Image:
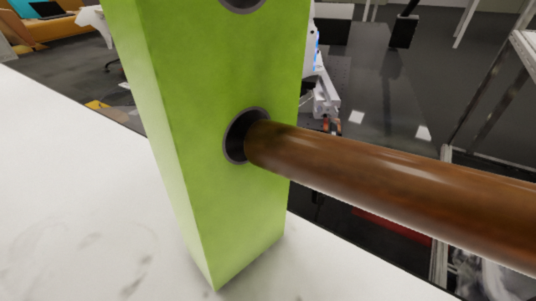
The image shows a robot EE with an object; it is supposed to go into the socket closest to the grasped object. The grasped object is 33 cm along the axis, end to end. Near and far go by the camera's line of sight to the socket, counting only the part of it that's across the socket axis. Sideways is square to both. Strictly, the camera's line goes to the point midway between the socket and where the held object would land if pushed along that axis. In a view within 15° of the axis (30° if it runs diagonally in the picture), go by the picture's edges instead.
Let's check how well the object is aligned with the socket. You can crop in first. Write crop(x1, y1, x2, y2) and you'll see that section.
crop(150, 51, 400, 301)
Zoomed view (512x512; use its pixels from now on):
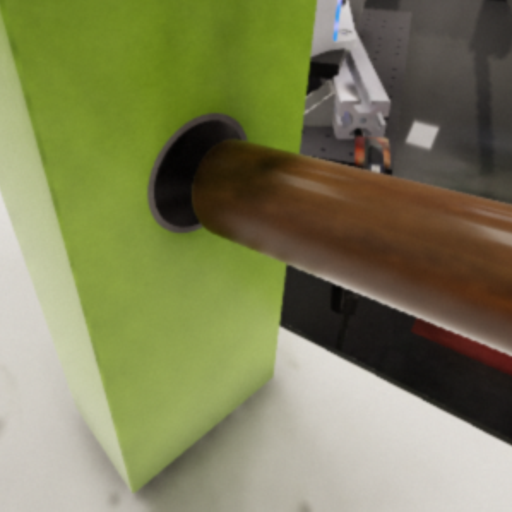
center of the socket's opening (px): (202, 176)
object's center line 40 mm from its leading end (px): (453, 262)
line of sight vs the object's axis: 47°
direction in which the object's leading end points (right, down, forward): [-0.72, -0.25, 0.64]
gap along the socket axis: 3.3 mm
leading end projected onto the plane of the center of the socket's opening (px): (208, 176)
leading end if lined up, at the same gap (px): (213, 184)
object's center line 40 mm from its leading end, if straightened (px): (426, 327)
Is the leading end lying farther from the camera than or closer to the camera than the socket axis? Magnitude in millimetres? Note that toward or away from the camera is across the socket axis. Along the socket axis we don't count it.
farther, 1.5 mm
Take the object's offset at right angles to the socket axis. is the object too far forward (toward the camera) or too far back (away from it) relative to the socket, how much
too far back, 1.5 mm
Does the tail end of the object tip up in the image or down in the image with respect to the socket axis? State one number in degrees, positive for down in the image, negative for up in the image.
-12
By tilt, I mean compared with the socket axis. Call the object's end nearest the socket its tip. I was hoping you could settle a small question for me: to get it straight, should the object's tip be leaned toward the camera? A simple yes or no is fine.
Yes
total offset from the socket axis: 1.5 mm
